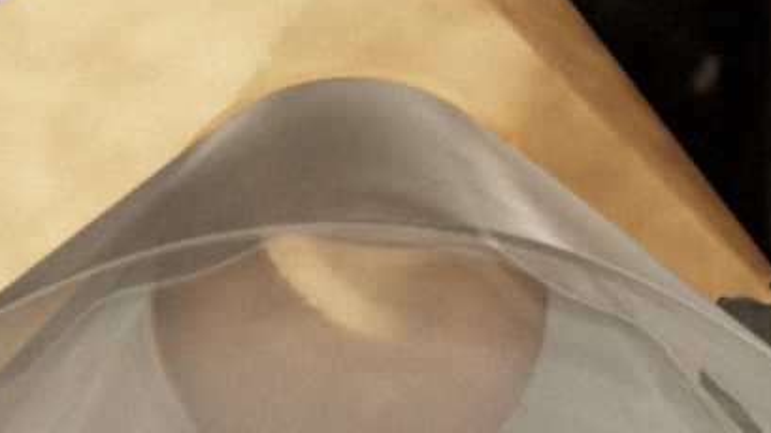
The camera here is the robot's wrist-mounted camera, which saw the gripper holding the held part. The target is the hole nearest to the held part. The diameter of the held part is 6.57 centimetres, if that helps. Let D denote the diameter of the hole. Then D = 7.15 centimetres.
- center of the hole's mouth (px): [352, 289]
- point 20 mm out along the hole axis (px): [351, 294]
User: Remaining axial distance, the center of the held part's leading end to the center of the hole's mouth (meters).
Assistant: Can't tell exactly when looking along the axis: probably 0.0000 to 0.0150 m. A look from the side would help.
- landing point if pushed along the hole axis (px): [350, 288]
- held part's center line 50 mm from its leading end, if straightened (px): [344, 305]
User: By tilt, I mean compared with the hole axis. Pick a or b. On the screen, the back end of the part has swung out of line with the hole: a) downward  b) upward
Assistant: a
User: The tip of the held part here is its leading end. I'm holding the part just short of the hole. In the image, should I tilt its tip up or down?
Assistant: Down
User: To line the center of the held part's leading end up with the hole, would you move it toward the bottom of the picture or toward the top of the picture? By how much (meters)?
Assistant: down, 0.0001 m
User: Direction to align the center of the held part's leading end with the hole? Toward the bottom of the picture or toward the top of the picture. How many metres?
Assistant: down, 0.0001 m
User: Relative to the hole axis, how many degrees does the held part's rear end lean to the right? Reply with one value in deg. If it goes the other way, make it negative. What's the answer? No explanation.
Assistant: 1
